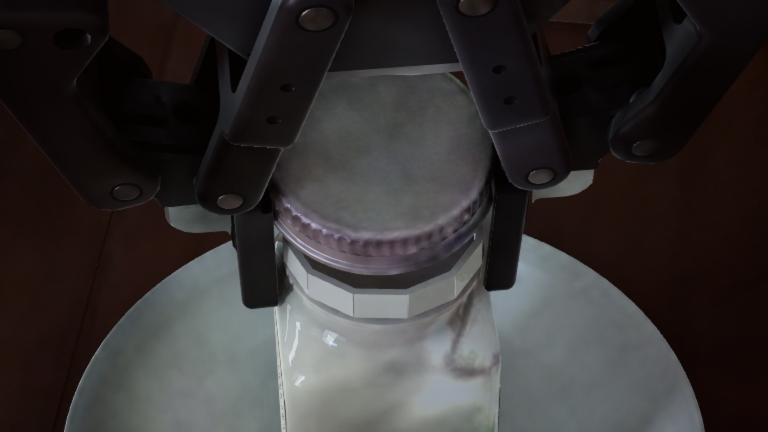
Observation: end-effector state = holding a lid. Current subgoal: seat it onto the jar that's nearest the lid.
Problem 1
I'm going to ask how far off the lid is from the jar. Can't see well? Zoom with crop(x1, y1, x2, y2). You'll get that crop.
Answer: crop(220, 0, 620, 400)
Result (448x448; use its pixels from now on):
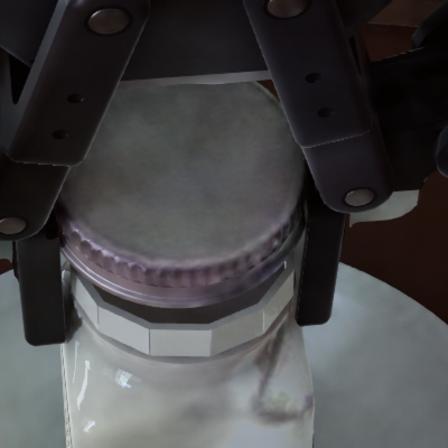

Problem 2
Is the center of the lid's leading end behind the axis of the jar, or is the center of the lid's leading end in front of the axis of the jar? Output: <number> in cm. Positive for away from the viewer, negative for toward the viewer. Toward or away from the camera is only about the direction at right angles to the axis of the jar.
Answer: 0.21

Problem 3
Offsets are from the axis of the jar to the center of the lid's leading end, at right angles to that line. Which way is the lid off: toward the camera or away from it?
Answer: Away from the camera, 2.1 mm.

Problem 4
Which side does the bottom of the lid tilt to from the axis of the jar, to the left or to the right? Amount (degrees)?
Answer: 0°

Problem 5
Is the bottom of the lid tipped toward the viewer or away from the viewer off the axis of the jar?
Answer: away

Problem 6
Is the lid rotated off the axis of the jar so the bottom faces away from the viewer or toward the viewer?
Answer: away

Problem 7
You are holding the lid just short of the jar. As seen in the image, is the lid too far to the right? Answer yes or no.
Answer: No

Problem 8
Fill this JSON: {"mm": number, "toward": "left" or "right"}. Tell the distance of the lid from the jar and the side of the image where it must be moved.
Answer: {"mm": 0.9, "toward": "right"}
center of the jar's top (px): (182, 246)
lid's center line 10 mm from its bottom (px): (176, 161)
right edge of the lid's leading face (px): (310, 194)
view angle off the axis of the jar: 43°
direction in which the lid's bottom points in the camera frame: [0.00, 0.54, 0.84]
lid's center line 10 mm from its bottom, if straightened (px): (176, 152)
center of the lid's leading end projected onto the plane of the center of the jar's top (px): (177, 237)
